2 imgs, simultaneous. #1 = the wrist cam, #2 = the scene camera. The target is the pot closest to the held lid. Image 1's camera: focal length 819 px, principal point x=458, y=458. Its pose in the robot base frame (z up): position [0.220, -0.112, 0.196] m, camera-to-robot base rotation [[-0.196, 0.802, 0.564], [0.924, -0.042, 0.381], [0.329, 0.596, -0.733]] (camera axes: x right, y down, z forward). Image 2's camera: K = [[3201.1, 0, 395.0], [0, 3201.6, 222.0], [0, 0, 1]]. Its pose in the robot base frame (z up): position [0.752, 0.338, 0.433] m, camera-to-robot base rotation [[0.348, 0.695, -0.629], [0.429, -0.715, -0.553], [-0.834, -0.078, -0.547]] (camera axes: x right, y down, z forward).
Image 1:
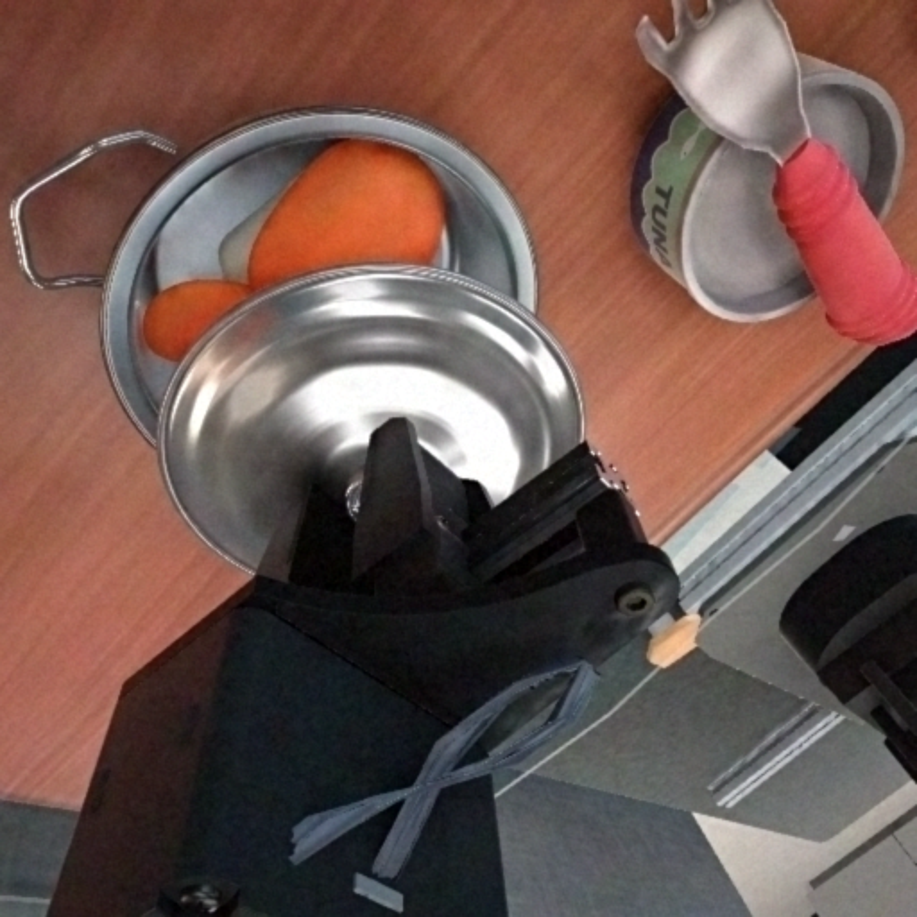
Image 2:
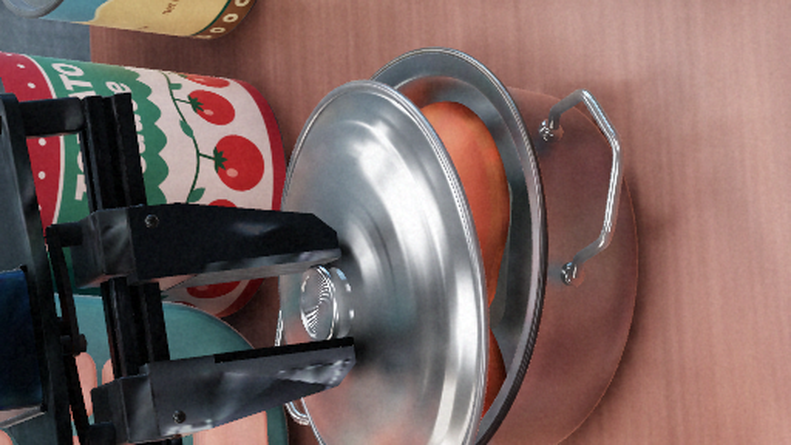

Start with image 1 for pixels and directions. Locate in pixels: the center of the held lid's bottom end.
x=378, y=450
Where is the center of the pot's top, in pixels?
x=338, y=336
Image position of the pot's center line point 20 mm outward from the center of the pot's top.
x=359, y=383
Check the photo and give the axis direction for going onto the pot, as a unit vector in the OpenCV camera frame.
[-0.33, -0.60, 0.73]
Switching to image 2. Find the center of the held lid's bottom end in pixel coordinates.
x=386, y=297
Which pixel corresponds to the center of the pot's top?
x=413, y=265
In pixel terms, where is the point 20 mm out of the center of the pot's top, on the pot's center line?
x=338, y=259
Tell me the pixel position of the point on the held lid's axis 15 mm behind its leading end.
x=325, y=304
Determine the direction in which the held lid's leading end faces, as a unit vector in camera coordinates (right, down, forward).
[0.88, -0.09, 0.47]
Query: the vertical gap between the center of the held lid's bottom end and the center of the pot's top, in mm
19 mm
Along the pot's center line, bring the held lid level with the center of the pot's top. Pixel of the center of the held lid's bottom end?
x=457, y=302
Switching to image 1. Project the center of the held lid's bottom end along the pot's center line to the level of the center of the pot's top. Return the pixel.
x=359, y=405
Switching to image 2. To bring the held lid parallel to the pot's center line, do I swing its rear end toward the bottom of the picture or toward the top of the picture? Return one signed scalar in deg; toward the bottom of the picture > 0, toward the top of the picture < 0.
-10
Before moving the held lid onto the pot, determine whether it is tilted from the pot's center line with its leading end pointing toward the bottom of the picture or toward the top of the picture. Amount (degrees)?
up, 10°
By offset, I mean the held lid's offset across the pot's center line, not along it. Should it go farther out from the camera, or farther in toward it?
Farther out from the camera, 19 mm.
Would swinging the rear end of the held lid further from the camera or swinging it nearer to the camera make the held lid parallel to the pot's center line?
nearer
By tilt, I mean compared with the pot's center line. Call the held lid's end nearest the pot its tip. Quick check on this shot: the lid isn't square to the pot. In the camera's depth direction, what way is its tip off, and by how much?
Toward the camera, 5°
